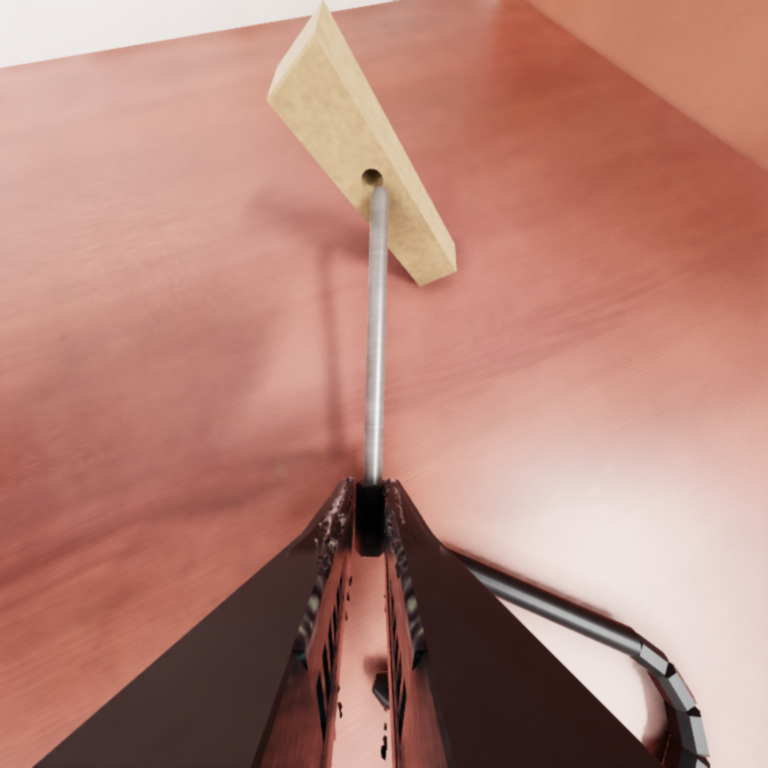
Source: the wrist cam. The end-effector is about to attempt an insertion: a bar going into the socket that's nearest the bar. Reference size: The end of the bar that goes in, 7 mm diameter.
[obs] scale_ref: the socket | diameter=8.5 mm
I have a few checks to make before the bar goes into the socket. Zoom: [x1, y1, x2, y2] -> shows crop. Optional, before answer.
[320, 140, 450, 270]
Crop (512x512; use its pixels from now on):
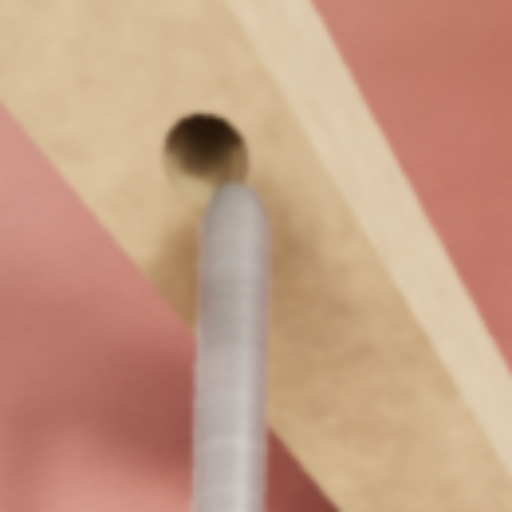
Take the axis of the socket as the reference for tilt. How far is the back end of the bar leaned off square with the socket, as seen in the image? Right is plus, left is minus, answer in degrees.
3°
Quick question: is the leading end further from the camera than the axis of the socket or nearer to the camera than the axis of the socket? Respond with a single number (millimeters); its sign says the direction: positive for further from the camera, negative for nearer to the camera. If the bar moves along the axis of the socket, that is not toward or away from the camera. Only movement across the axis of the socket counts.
1.3
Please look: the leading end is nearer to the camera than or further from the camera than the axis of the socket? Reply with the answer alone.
further
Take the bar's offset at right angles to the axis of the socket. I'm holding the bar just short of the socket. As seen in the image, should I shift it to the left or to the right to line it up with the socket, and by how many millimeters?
To the left, 3.3 mm
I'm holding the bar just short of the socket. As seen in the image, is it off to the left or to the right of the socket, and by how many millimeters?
To the right, 3.3 mm
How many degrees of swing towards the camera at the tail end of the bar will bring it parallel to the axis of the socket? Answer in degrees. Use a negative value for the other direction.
16
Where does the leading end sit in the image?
x=236, y=201
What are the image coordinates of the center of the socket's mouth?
x=205, y=161
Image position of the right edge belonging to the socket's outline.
x=248, y=167
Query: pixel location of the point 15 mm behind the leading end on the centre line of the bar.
x=232, y=348
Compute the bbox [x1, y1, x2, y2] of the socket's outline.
[162, 113, 249, 206]
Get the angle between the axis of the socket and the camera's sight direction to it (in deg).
33
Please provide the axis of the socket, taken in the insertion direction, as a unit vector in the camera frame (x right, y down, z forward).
[0.04, -0.94, 0.33]
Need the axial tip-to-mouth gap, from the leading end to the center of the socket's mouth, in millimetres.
3.0
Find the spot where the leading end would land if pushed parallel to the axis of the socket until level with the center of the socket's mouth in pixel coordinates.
x=238, y=180
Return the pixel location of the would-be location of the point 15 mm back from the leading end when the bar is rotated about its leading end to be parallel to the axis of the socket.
x=229, y=312
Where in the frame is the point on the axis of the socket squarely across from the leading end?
x=203, y=182
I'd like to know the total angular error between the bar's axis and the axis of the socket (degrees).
16
